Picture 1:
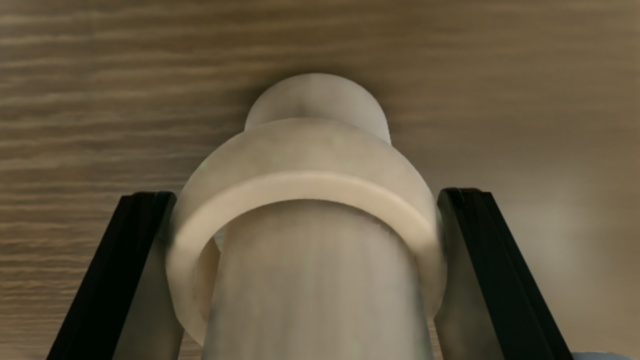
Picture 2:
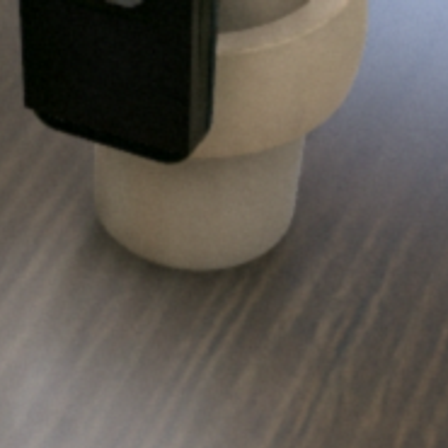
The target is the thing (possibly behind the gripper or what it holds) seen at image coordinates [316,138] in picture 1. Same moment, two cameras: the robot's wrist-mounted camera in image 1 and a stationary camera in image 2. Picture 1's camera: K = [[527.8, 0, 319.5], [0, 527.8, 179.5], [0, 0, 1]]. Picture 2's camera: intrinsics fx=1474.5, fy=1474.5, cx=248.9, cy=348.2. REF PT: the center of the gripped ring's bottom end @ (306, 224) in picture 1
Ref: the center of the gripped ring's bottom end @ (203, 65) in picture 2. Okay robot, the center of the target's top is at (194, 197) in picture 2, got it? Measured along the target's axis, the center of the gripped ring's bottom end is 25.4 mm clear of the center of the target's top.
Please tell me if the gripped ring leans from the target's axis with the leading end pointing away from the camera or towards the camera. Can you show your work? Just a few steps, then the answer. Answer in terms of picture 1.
If it were straight, the gripped ring would be seen about 43° from end-on
It's seen about 37° from end-on
Its back end leans 43 - 37 = 6° towards the camera, so its leading end points away from the camera
Answer: away
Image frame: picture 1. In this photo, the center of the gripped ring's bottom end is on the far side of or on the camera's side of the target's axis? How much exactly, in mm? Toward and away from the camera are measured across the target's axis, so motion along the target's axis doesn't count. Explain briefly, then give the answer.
Picture 1: leading end at (306, 224), target at (316, 138)
Picture 2: leading end at (203, 65), target at (194, 197)
Let g be the gap along the axis, d the offset away from picture 1's camera, and s the offset to the right in picture 1
s ≈ -1.7 mm
In picture 1 it looks 14.4 mm out along the axis: 0.56 g + 0.83 d + 0.01 s = 14.4
In picture 2 it looks 17.4 mm out along the axis: 0.73 g - 0.26 d + 0.63 s = 17.4
Solving: g = 25.4 mm, d = 0.2 mm
Answer: 0.2 mm to the far side
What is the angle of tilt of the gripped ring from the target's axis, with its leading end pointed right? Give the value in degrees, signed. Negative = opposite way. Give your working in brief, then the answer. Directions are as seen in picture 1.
Leading end at (306, 224)
10 mm back along its center line: (306, 264)
If it were straight, that would be at (306, 269)
The difference has a component of 0.6 px right
At about 6.56 px/mm, that's 0.6 / 6.56 = 0.1 mm
Its back end leans asin(0.1 / 10) = 1° that way, so its leading end points left
Answer: -1
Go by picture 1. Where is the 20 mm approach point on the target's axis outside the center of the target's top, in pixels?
(316, 201)
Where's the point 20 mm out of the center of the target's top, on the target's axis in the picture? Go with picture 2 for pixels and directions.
(203, 89)
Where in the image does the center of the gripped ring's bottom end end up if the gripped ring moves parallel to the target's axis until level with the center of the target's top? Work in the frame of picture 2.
(191, 204)
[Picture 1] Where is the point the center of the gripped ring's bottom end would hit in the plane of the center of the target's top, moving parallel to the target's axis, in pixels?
(308, 139)
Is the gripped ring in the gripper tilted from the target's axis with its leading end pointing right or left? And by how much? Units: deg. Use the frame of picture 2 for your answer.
5° right
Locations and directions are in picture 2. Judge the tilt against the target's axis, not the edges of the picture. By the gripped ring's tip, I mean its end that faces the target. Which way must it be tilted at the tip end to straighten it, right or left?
left
